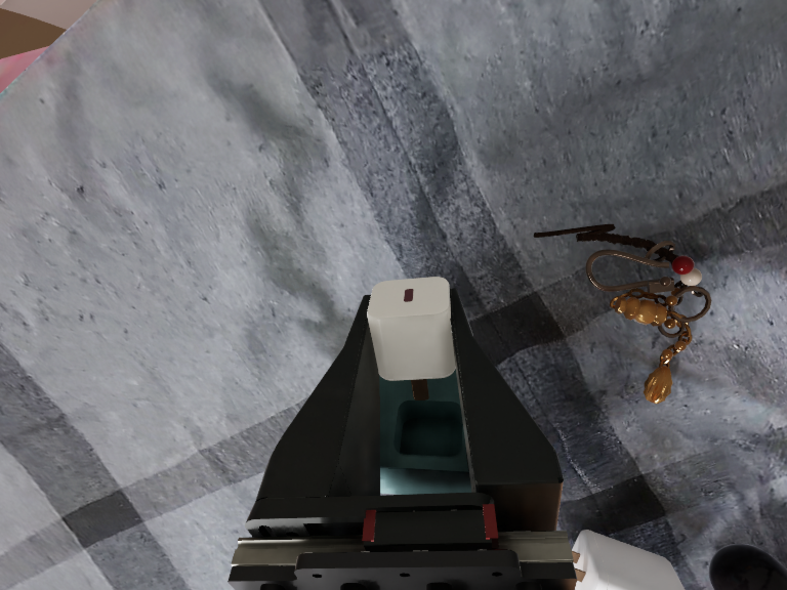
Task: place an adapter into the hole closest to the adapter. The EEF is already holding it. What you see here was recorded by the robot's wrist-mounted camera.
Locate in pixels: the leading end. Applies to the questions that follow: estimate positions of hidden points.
(422, 388)
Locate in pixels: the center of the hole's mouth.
(428, 427)
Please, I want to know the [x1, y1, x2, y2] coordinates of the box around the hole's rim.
[392, 399, 463, 457]
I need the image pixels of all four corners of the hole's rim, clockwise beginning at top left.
(399, 399), (463, 401), (462, 457), (392, 453)
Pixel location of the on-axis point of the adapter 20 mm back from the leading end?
(416, 349)
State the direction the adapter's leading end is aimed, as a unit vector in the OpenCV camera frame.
[0.14, 0.85, 0.51]
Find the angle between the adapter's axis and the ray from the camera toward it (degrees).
47
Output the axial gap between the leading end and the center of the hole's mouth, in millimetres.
17.4
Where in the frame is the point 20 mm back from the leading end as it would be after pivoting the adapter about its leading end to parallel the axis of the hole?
(417, 358)
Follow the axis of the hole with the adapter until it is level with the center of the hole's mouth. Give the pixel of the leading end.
(425, 410)
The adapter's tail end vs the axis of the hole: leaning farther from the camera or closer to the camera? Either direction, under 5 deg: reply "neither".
Farther
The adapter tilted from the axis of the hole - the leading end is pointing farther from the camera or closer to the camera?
Closer
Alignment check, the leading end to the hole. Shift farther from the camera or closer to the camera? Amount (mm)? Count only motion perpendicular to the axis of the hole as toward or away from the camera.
8.1 mm closer
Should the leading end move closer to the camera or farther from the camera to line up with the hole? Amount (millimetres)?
8.1 mm closer
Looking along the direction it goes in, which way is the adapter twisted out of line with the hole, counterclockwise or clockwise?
It's twisted 4° counterclockwise out of line.
